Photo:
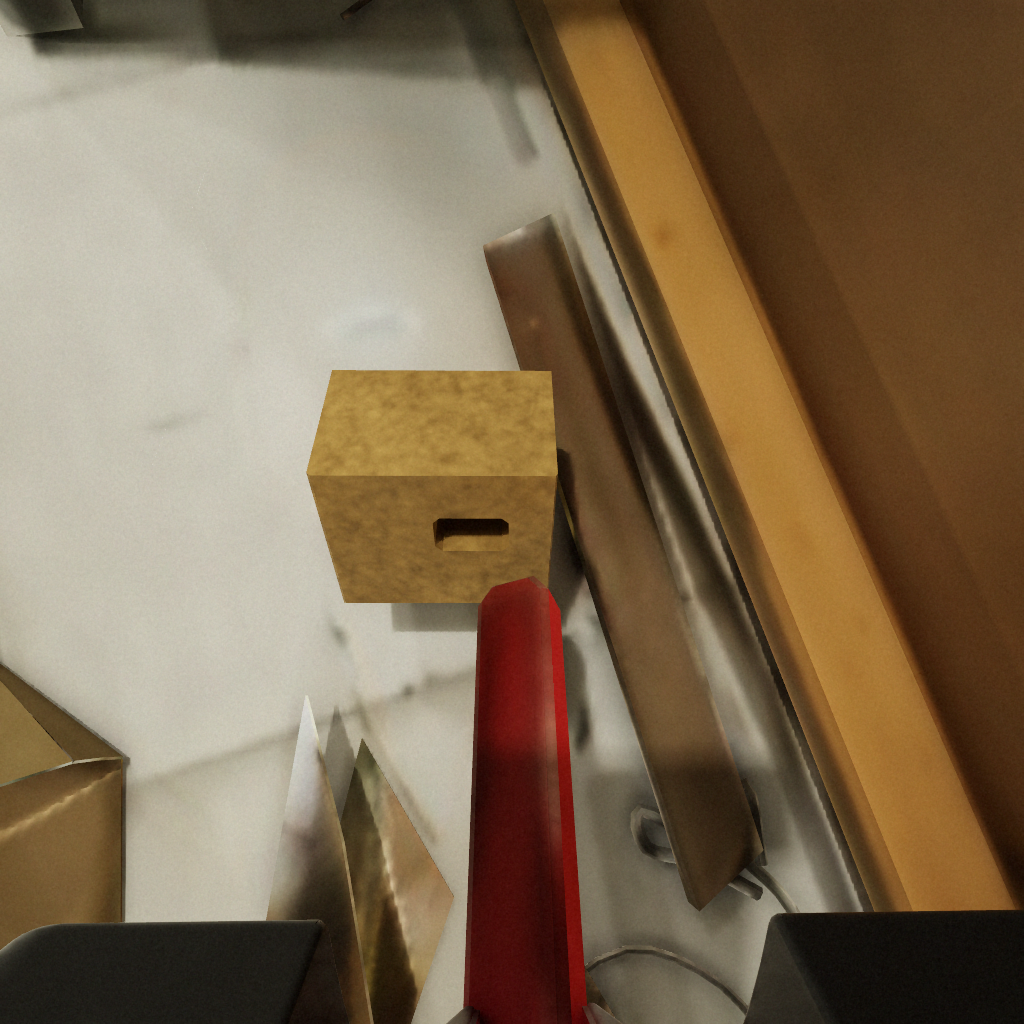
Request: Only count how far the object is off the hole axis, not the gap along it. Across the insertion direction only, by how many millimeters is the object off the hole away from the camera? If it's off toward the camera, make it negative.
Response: +5.5 mm
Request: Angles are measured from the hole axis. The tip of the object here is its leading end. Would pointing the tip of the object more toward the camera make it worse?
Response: No
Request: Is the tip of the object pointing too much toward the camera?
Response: No
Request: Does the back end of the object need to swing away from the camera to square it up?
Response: Yes
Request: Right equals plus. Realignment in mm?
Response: -14.0 mm
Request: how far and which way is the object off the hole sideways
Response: 14.0 mm right
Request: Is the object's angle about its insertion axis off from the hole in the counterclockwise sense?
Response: Yes.
